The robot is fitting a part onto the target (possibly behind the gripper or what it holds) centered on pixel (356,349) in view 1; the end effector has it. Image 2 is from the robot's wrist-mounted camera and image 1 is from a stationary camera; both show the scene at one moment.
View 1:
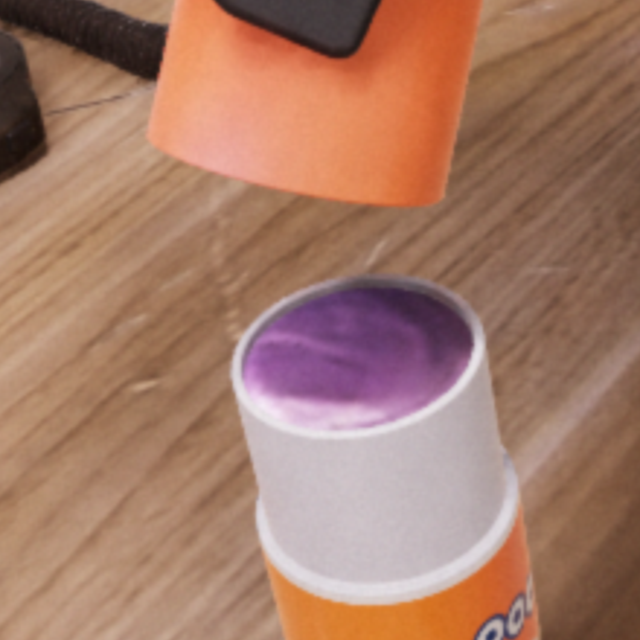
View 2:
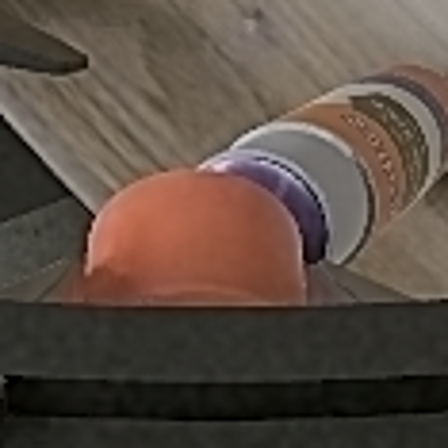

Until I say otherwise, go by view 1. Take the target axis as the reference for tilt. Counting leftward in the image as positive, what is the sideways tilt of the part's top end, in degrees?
-23°
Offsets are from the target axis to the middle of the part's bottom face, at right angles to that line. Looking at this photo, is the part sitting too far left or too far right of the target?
It's sitting too far left.
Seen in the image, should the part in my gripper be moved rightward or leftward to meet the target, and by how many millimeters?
Rightward, 2.2 mm
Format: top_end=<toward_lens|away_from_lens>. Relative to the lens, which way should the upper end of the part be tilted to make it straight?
top_end=toward_lens
